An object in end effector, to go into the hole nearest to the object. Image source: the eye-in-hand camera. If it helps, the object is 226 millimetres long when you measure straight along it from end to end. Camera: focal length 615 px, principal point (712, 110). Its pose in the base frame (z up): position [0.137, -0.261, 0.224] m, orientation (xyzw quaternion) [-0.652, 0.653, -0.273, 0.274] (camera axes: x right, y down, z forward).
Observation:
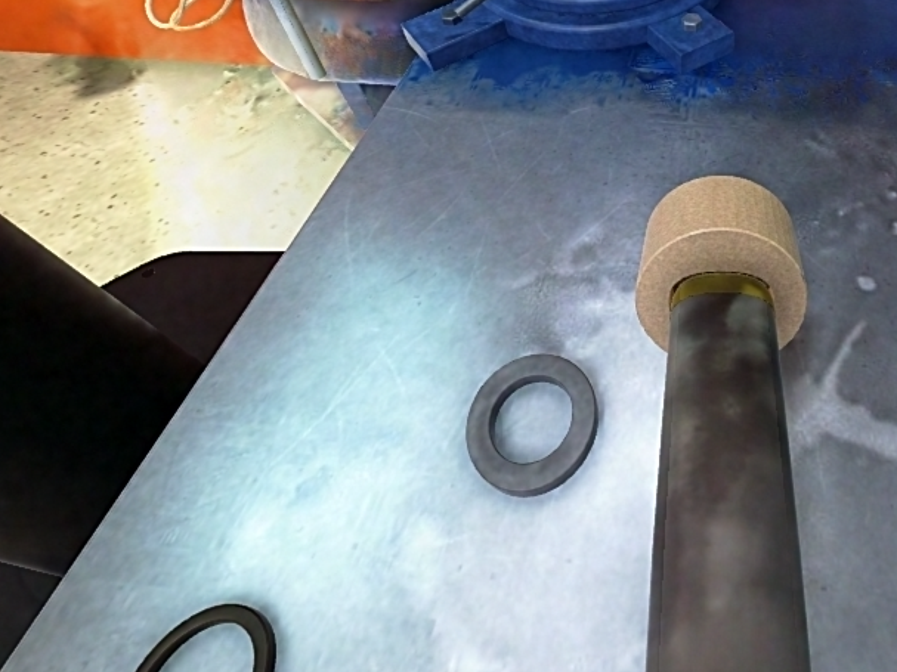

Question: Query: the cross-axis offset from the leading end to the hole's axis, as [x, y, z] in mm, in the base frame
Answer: [-1.0, 0.3, -2.4]
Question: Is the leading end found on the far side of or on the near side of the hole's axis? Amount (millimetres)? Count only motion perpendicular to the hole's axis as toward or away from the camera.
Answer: Near side, 3 mm
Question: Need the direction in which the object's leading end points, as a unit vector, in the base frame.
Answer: [0.92, 0.00, -0.38]
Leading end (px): (722, 296)
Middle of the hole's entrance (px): (721, 303)
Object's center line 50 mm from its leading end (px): (725, 441)
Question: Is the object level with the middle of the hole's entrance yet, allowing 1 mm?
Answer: Yes
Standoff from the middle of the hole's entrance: 0 mm
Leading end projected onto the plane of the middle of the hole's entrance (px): (722, 296)
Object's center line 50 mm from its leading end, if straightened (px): (725, 440)
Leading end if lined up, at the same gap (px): (721, 303)
